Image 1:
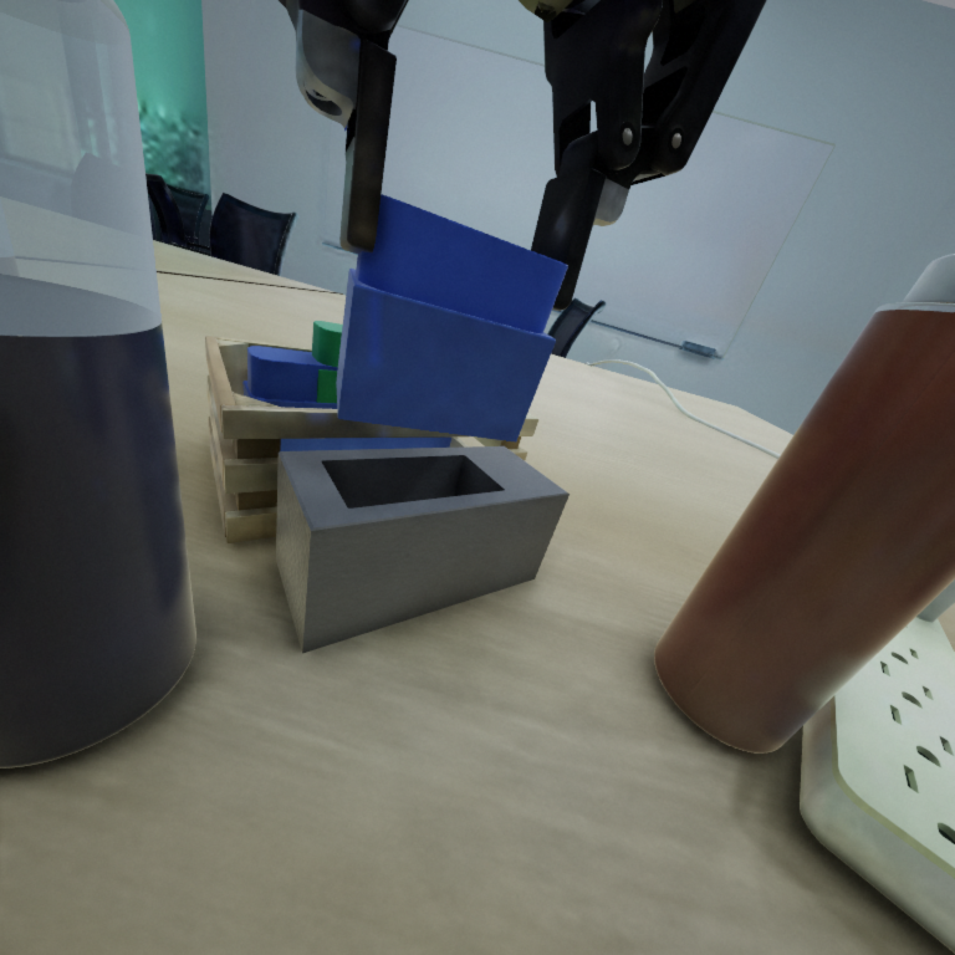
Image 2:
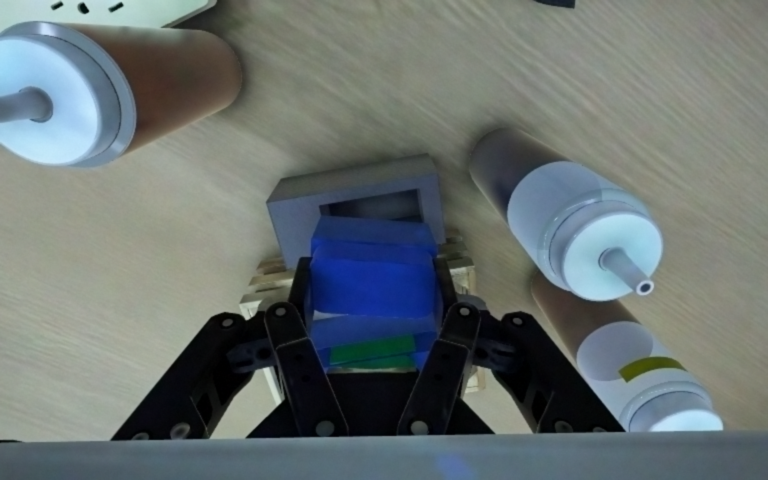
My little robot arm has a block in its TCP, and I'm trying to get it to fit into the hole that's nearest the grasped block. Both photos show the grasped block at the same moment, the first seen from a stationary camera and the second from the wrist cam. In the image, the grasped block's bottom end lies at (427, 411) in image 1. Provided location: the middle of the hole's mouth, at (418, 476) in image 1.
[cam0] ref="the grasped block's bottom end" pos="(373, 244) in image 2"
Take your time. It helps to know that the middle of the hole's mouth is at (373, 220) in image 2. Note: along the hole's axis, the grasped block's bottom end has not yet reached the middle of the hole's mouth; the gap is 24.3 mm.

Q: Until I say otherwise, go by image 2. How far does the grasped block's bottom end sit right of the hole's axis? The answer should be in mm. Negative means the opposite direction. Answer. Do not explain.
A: -1
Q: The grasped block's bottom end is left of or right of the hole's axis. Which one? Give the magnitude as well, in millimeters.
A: 1 mm left
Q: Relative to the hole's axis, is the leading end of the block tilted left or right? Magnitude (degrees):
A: 1° right
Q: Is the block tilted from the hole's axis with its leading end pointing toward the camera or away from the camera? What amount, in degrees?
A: 5° away
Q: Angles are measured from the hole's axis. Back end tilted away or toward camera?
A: toward
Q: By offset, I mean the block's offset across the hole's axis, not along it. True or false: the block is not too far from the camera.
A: False
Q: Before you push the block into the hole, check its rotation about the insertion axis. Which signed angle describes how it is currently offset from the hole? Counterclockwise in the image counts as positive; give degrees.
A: -15°
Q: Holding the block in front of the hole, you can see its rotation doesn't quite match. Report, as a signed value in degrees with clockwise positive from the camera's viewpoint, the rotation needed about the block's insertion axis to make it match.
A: -15 degrees
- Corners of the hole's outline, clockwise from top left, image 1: (320, 460), (464, 455), (505, 490), (348, 508)
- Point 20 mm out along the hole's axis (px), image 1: (428, 428)
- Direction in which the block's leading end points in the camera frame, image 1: [-0.29, 0.82, 0.49]
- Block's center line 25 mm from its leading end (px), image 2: (372, 261)
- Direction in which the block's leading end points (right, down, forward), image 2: [-0.02, -0.35, 0.94]
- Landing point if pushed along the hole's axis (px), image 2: (372, 227)
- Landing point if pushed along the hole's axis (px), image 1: (415, 469)
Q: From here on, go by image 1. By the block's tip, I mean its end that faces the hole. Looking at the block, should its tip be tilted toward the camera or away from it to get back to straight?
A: toward
